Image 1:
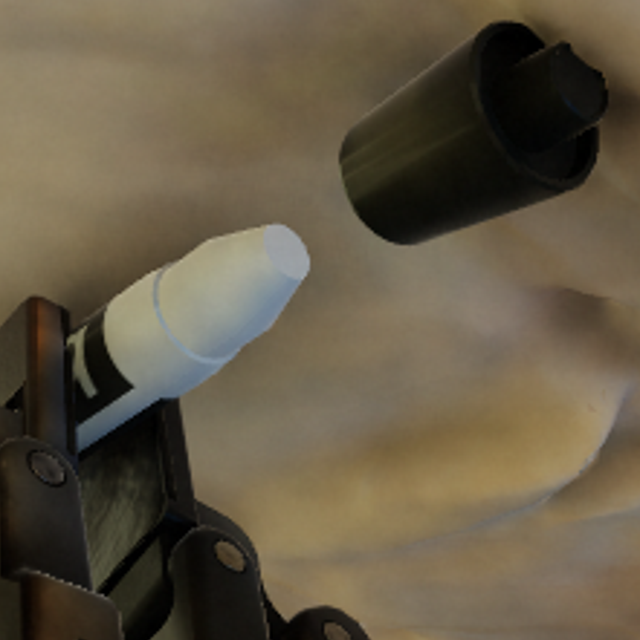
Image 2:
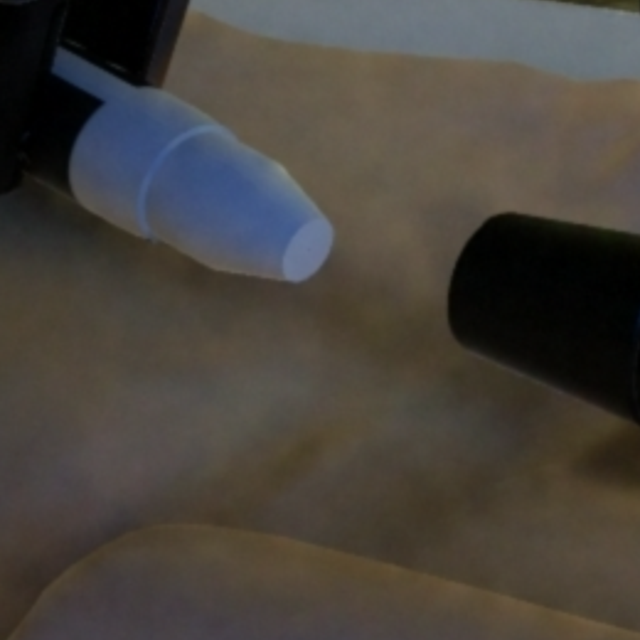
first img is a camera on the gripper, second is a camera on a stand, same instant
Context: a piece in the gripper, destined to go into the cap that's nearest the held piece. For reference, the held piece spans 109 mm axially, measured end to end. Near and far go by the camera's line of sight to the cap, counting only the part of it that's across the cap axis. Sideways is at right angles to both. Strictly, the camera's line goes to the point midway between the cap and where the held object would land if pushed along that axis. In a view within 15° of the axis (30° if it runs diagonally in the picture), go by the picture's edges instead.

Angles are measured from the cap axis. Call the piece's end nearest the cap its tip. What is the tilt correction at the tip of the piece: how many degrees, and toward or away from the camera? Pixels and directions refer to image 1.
10° toward the camera
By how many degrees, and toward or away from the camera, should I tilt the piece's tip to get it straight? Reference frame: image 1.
10 degrees, toward the camera.
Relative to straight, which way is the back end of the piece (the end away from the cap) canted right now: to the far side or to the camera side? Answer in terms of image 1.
Camera side
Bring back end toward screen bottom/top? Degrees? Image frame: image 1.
Toward screen top, 6°
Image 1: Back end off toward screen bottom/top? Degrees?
Toward screen bottom, 6°
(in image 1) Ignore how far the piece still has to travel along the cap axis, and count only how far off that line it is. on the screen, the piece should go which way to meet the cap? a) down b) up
b
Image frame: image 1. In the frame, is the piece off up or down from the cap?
down
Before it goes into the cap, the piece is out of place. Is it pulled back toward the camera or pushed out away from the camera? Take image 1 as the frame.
Pushed out
